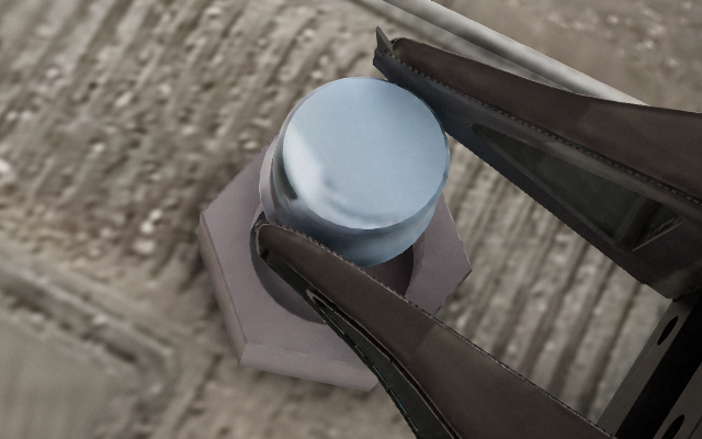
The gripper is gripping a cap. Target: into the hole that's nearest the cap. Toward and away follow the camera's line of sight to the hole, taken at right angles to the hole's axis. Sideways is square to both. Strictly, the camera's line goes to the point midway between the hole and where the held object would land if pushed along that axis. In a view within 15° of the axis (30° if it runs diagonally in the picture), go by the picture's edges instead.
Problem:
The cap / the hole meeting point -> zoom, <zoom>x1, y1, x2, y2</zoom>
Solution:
<zoom>190, 39, 590, 439</zoom>
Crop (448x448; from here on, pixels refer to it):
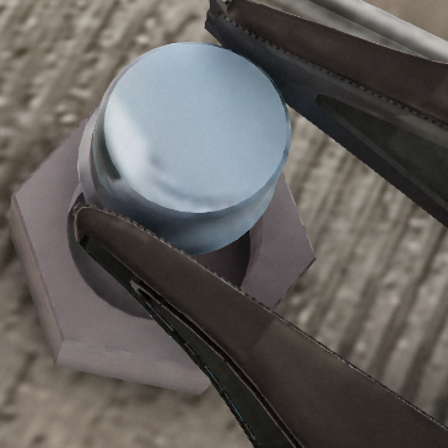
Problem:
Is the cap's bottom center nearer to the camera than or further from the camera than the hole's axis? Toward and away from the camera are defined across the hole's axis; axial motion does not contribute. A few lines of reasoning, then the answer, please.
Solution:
Bottom at (178, 163), hole at (166, 226)
Gap along the axis ≈ 19.4 mm
Pushed straight in, it lands at (163, 196)
Its miss has a component of 25.5 px further from the camera
Scale that way ≈ 5.27 px/mm
Offset = 25.5 / 5.27 = 4.8 mm
Answer: further
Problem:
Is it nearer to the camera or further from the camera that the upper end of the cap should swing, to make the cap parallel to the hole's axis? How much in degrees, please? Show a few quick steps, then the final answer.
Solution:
If it were straight, the cap would be seen about 20° from end-on
It's seen about 21° from end-on
Its upper end leans 21 - 20 = 1° further from the camera, so its bottom points nearer to the camera
Answer: 1° nearer
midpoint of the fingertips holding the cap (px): (153, 115)
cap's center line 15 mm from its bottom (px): (190, 131)
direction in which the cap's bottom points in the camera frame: [-0.13, 0.31, 0.94]
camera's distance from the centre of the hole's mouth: 26.8 cm
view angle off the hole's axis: 18°
